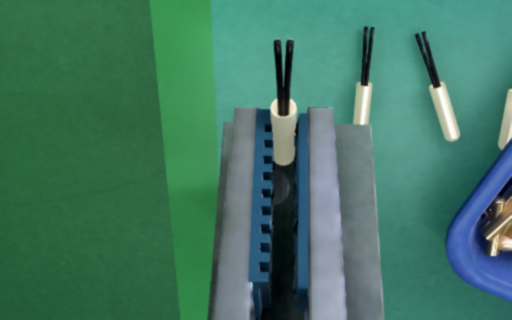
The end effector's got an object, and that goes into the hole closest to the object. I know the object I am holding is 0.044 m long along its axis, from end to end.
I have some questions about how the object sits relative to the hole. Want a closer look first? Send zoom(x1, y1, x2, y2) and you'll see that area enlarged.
zoom(200, 70, 370, 240)
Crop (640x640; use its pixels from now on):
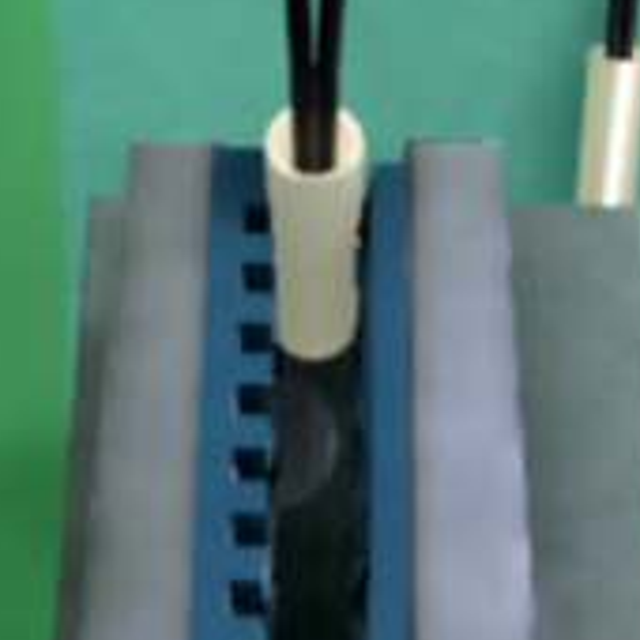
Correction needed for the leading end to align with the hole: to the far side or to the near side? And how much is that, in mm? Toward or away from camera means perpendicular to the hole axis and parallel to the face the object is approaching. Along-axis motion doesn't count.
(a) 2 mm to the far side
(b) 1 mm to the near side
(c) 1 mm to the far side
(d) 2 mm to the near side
d
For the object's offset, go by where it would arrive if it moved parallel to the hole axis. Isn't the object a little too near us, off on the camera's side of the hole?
No
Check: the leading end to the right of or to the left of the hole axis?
Right
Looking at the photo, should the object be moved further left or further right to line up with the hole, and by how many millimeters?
Further left, 4 mm
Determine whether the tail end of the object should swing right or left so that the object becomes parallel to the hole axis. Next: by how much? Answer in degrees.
Right, 1°
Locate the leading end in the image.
(313, 331)
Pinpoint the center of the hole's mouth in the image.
(261, 441)
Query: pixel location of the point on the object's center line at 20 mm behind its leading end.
(314, 167)
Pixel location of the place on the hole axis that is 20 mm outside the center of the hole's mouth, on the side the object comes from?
(257, 307)
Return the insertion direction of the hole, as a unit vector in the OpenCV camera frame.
[0.03, 0.48, 0.88]
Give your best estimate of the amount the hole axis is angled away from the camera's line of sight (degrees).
26°
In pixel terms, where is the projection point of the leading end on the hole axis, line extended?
(259, 359)
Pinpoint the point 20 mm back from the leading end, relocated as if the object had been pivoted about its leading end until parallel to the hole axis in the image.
(317, 170)
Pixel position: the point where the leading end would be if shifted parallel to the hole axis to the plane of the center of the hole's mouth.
(312, 414)
